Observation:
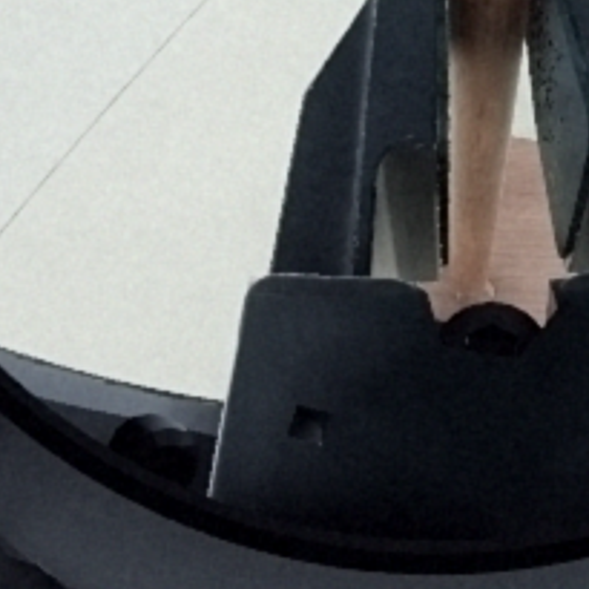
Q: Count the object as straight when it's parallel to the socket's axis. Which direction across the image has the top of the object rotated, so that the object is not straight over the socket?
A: Right
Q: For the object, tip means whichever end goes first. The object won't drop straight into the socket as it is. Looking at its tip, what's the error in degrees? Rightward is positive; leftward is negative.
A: -2°
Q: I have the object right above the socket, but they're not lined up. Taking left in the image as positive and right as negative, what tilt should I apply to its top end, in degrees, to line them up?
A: 2°
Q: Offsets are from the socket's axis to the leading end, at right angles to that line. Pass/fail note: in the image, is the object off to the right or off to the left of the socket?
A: Off to the left
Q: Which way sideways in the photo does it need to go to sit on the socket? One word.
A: right
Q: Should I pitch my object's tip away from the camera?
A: No.
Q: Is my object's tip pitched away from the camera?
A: Yes.
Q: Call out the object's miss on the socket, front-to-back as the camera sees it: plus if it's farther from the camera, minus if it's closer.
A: +2.5 mm
